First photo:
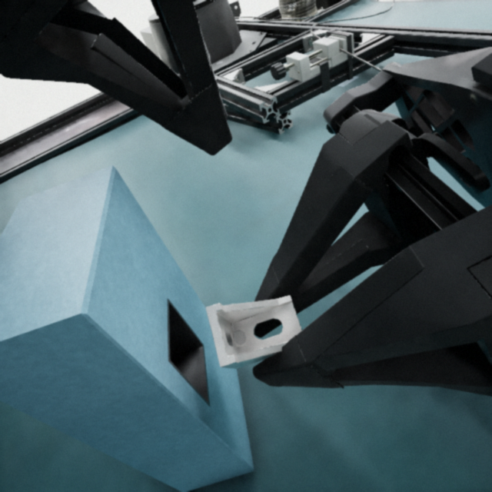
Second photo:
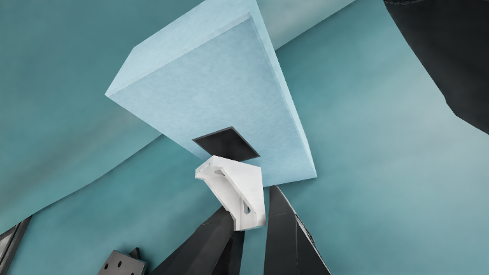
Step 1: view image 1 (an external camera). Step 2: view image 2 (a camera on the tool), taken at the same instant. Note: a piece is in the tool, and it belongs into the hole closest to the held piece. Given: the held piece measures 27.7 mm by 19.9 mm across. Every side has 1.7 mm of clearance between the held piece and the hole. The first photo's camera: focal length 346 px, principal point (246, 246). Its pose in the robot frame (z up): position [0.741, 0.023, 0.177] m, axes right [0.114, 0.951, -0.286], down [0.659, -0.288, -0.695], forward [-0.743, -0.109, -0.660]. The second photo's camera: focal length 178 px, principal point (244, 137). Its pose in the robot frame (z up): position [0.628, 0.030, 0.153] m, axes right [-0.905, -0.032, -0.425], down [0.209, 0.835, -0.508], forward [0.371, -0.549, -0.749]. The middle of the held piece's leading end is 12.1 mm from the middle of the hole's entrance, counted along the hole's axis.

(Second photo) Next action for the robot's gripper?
Roll the piece 26.8° clockwise, as seen from its rear end. Then guide it straight in.
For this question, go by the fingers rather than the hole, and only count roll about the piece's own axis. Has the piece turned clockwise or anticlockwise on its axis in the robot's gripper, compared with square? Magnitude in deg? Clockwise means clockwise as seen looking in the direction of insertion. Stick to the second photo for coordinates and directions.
anticlockwise, 25.9°
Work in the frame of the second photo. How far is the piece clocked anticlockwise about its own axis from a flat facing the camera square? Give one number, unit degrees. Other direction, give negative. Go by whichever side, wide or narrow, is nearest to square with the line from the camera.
-32.8
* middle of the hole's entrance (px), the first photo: (189, 352)
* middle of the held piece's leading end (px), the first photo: (221, 339)
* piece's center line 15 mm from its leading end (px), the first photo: (263, 326)
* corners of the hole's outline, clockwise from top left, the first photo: (169, 300), (202, 345), (208, 402), (170, 362)
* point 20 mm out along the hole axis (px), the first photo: (243, 334)
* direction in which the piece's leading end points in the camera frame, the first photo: [-0.95, 0.31, 0.03]
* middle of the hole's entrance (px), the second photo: (228, 148)
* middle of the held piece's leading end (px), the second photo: (228, 168)
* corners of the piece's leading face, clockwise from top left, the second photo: (194, 169), (213, 154), (261, 167), (238, 179)
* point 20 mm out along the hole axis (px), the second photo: (227, 183)
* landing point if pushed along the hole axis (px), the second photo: (228, 148)
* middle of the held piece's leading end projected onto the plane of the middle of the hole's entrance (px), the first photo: (188, 350)
